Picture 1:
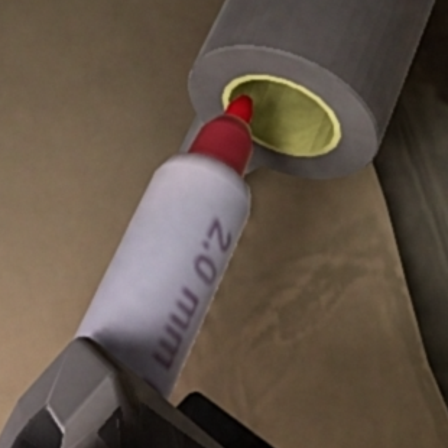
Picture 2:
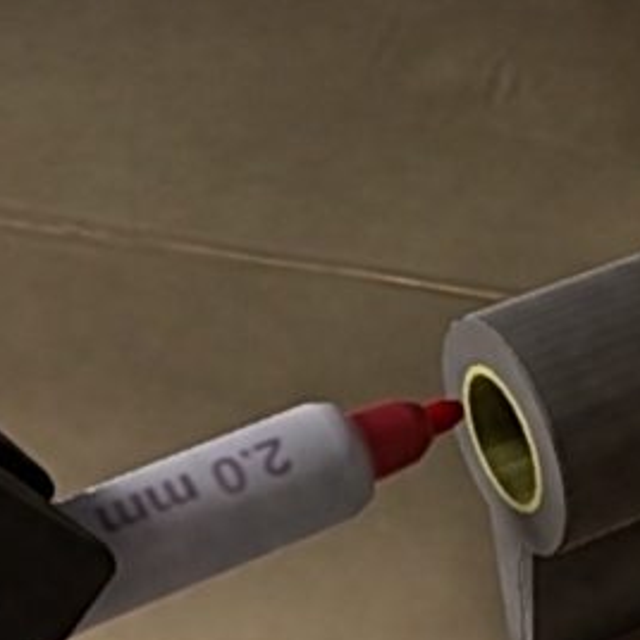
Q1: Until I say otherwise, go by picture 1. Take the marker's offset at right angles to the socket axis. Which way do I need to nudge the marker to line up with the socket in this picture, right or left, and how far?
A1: Right, 6.4 mm
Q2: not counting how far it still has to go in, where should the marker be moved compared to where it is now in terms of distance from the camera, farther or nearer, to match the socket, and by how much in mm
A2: farther, 3.4 mm
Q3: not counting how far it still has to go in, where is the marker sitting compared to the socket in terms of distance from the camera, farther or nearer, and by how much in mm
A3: nearer, 3.4 mm
